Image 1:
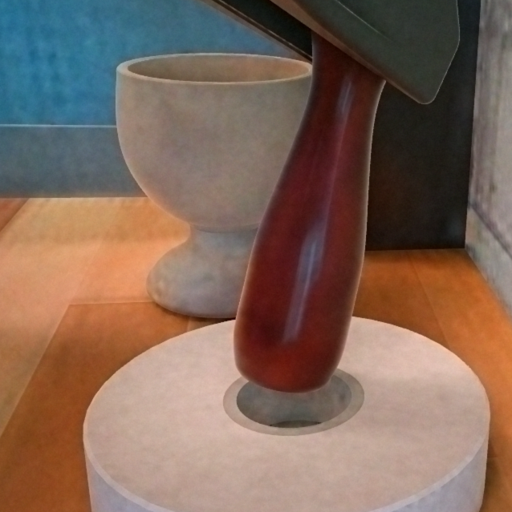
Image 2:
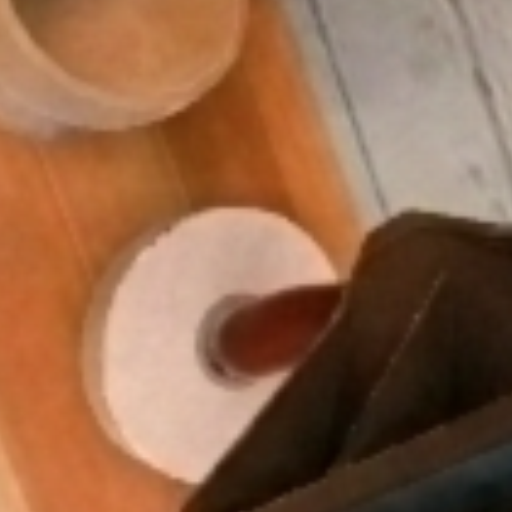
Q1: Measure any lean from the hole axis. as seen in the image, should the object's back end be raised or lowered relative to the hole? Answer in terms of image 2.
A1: it should be lowered.

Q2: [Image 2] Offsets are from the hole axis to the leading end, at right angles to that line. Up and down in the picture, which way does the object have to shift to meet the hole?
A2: Up

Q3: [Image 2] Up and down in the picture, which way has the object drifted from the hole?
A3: Down

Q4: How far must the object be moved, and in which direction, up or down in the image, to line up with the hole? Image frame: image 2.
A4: 0.8 mm up

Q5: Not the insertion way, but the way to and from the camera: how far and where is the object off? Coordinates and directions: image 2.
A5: 2.0 mm too close to the camera

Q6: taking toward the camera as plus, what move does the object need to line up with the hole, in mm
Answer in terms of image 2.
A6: -2.0 mm

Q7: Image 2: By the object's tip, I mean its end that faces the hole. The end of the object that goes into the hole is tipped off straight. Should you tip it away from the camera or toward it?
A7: away

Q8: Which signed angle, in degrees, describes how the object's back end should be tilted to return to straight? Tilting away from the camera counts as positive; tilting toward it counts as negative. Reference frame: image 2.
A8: -5.9°
